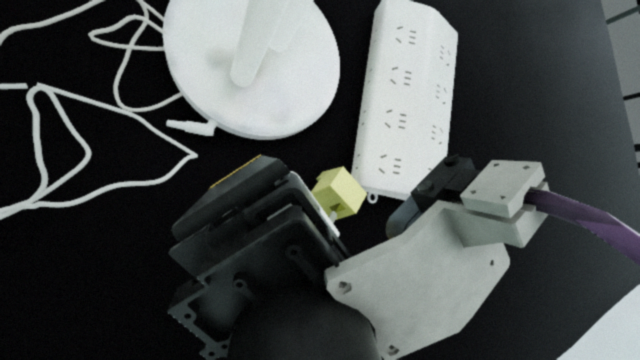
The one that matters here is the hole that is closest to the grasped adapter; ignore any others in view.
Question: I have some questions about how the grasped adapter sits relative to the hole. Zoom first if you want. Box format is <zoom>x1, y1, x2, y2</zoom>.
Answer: <zoom>290, 150, 390, 250</zoom>
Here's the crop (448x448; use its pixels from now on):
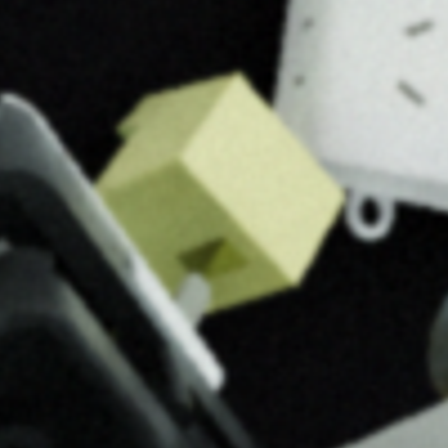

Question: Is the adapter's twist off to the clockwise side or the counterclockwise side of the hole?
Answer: clockwise

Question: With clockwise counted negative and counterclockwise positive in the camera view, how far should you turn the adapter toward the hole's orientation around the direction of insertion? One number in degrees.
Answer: +11.7°

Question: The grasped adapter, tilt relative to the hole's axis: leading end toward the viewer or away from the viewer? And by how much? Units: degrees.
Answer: 3.9° away

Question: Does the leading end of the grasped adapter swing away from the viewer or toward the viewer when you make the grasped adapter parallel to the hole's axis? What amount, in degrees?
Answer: 3.9° toward

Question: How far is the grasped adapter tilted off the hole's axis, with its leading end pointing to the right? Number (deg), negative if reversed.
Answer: -2.2
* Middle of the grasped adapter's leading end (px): (174, 286)
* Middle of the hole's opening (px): (211, 259)
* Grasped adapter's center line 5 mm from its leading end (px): (163, 305)
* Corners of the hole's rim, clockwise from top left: (173, 255), (224, 236), (250, 264), (198, 282)
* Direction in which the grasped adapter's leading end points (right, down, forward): [0.41, -0.61, 0.68]
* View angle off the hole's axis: 54.2°
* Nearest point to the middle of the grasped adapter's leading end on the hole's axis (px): (189, 295)
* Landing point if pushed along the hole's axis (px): (196, 251)
